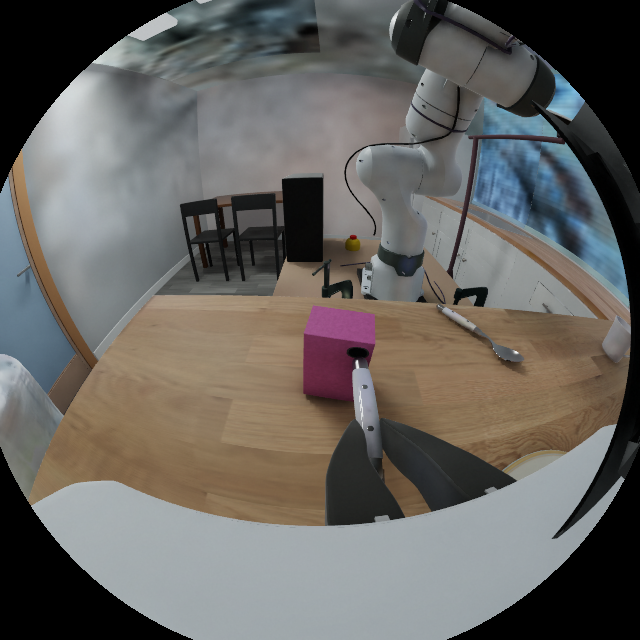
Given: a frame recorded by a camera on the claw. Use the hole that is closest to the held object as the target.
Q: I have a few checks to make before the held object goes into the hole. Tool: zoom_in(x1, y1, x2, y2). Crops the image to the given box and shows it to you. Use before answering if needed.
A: zoom_in(310, 320, 410, 420)
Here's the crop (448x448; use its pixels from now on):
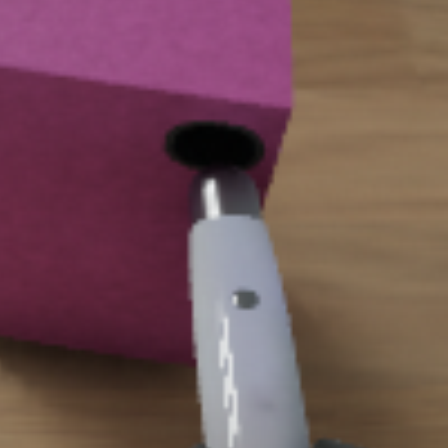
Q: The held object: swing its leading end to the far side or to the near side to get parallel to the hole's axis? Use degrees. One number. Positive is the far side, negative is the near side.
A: -1
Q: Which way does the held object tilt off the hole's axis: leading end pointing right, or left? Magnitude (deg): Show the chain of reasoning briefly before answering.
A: Leading end at [218, 168]
50 mm back along its center line: [252, 407]
If it were straight, that would be at [200, 409]
The difference has a component of 52.1 px right
At about 6.75 px/mm, that's 52.1 / 6.75 = 7.7 mm
Its tail end leans asin(7.7 / 50) = 9° that way, so its leading end points left
Answer: 9° left
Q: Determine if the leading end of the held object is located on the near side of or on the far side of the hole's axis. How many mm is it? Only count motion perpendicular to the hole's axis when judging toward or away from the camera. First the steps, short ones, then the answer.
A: Leading end at [218, 168], hole at [214, 147]
Gap along the axis ≈ 0.7 mm
Pushed straight in, it lands at [218, 166]
Its miss has a component of 18.4 px to the far side
Scale that way ≈ 3.92 px/mm
Offset = 18.4 / 3.92 = 4.7 mm
Answer: 4.7 mm to the far side
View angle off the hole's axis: 45°
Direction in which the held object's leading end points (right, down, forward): [0.01, -0.59, 0.81]
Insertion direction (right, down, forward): [0.16, -0.60, 0.78]
